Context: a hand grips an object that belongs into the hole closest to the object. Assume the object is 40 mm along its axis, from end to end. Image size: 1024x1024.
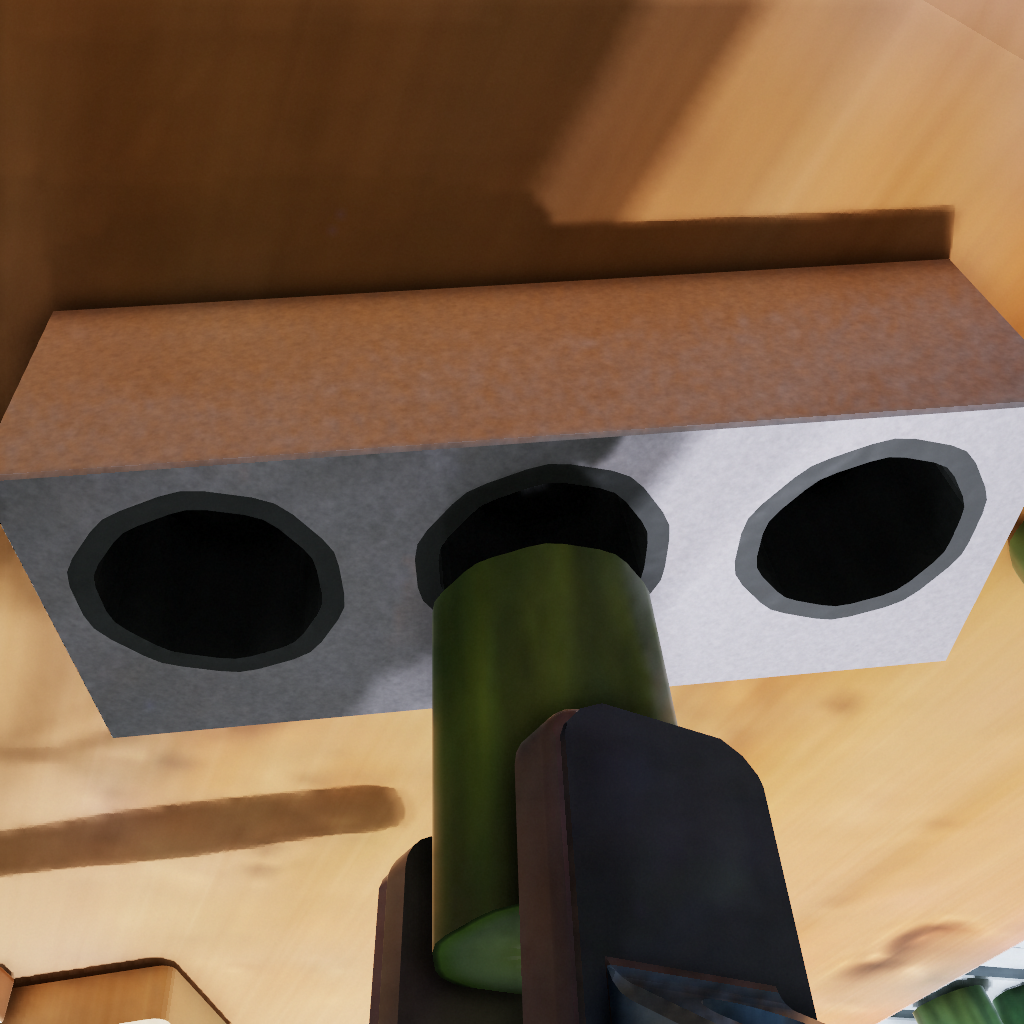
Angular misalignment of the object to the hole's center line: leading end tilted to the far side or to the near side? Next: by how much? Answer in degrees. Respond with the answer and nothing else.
Near side, 1 degree

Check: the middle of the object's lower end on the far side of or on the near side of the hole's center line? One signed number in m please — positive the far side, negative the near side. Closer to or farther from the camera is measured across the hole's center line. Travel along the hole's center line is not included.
-0.0002

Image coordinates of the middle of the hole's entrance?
[545, 563]

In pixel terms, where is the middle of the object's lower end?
[543, 618]

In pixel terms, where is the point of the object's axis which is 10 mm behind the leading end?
[550, 686]

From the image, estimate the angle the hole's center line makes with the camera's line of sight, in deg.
47 degrees

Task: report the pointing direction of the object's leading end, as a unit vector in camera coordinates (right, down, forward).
[-0.06, -0.71, 0.71]

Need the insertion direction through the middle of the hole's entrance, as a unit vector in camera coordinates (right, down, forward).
[-0.11, -0.68, 0.73]

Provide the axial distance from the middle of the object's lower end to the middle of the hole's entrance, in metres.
0.0094 m

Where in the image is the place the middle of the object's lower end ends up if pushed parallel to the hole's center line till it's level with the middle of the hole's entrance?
[533, 564]
